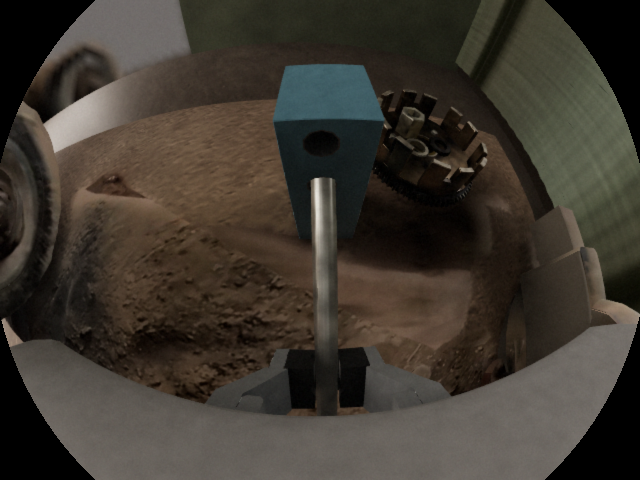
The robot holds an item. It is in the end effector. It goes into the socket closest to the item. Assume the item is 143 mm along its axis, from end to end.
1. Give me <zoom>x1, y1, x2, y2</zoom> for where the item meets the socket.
<zoom>230, 90, 440, 300</zoom>
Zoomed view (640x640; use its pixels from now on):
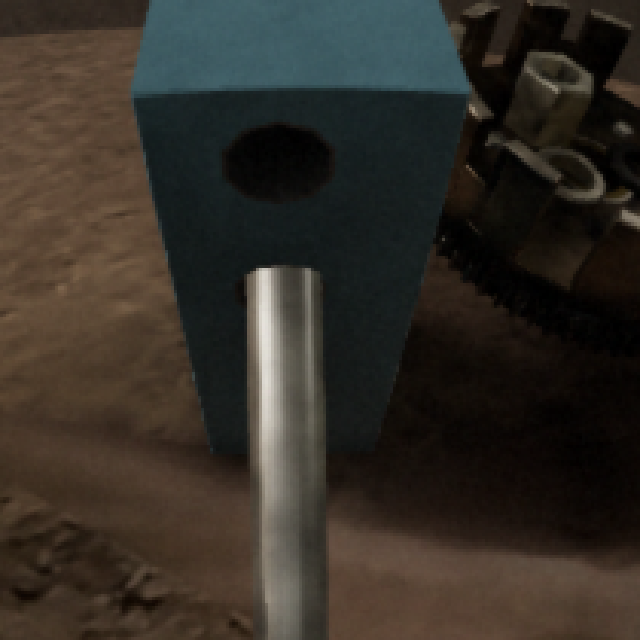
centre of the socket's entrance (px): [278, 164]
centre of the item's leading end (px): [283, 277]
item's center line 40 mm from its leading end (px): [290, 621]
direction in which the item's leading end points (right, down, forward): [-0.02, -1.00, 0.01]
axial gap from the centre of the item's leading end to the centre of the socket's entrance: 19.8 mm
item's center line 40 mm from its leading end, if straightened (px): [292, 627]
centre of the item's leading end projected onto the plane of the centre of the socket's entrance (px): [279, 163]

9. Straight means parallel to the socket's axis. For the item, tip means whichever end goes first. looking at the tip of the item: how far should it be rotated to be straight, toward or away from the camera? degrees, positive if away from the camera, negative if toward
+22°
